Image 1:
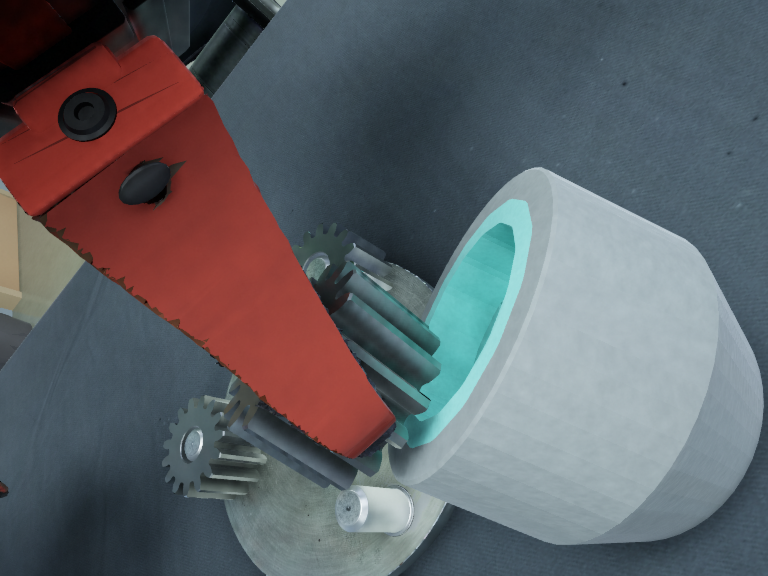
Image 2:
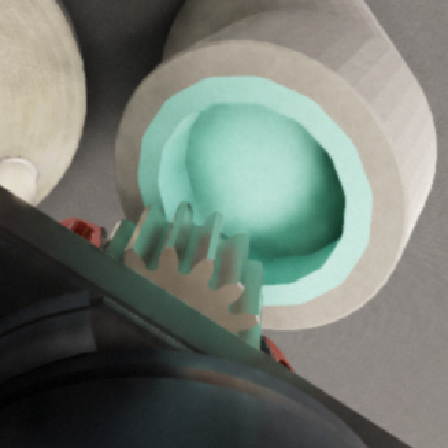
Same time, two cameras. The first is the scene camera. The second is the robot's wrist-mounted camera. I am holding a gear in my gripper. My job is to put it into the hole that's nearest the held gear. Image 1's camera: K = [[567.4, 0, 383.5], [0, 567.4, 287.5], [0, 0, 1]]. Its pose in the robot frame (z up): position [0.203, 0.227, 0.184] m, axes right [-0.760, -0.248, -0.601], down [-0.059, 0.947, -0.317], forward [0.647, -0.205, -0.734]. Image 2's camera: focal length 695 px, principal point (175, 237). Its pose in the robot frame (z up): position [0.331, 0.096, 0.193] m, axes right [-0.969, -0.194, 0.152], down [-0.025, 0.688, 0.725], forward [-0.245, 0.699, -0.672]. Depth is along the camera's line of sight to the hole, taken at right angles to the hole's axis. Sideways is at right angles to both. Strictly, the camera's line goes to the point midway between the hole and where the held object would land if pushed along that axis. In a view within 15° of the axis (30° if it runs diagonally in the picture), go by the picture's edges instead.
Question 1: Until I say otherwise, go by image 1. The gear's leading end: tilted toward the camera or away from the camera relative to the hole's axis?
away
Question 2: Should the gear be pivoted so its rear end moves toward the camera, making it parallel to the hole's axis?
no
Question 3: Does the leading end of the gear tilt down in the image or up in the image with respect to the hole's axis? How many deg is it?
down, 13°
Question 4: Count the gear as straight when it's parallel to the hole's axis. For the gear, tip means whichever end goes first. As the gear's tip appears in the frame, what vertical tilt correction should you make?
Tip tilted up
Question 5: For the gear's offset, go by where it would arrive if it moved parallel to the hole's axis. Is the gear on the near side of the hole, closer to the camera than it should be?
No
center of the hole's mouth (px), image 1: (457, 319)
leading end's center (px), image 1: (374, 402)
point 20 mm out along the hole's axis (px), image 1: (378, 283)
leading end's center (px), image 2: (179, 278)
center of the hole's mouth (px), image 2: (246, 198)
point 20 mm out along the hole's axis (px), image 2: (211, 236)
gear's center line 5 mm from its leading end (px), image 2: (177, 288)
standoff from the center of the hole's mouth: 9.7 mm
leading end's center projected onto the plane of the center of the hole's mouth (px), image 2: (196, 260)
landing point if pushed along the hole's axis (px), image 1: (412, 418)
